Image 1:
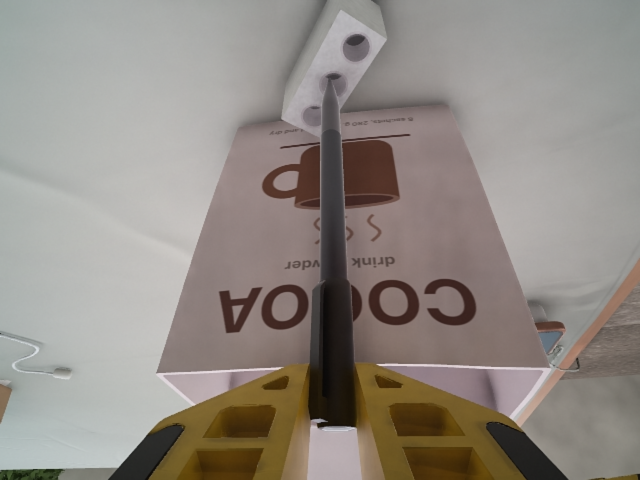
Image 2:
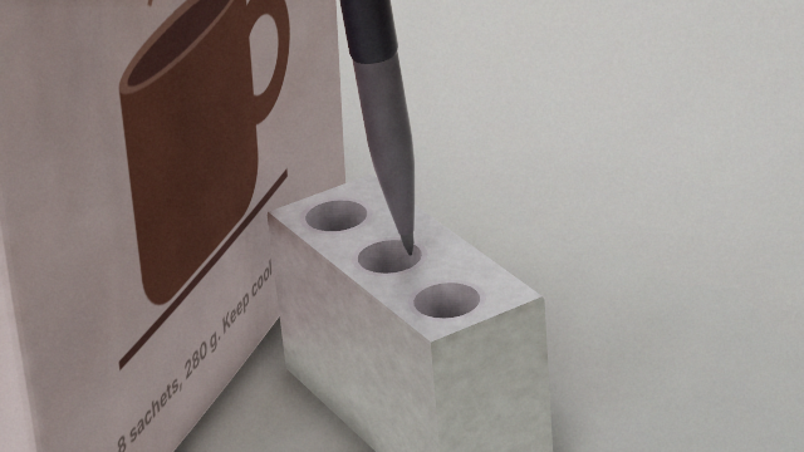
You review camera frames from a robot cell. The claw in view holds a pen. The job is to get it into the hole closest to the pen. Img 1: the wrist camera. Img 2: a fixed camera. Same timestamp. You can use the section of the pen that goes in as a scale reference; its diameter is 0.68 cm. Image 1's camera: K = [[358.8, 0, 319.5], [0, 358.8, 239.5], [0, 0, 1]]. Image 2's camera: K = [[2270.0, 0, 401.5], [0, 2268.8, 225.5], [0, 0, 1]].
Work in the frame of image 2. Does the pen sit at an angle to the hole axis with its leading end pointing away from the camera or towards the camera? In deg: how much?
2° towards

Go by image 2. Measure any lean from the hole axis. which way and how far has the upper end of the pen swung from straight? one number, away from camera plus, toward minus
+2°

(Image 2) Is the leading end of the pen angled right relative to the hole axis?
yes

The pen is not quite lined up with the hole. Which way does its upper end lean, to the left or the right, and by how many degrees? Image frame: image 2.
To the left, 4°

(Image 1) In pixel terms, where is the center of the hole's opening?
(333, 85)

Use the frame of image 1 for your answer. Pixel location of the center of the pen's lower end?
(329, 78)

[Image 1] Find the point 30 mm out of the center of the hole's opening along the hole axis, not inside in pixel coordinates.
(334, 121)

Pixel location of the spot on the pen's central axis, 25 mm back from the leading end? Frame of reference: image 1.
(330, 111)

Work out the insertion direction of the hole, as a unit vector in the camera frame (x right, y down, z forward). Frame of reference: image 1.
[0.01, -0.78, 0.62]

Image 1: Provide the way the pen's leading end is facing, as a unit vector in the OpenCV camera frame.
[0.01, -0.83, 0.56]

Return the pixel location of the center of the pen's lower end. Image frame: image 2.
(410, 254)

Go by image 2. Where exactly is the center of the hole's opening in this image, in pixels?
(389, 256)

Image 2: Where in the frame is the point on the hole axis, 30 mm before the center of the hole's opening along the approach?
(376, 112)

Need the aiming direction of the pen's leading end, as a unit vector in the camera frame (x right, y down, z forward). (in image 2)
[0.15, 0.87, 0.47]

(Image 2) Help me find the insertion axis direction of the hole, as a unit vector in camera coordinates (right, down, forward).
[0.08, 0.86, 0.50]

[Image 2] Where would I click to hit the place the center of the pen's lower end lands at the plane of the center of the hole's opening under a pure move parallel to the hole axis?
(410, 254)

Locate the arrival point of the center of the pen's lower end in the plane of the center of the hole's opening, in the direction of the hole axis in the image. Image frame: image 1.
(329, 78)

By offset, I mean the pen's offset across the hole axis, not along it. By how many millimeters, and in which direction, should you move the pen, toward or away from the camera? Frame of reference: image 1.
3 mm away from the camera

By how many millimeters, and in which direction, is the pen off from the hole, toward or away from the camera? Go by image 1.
3 mm toward the camera
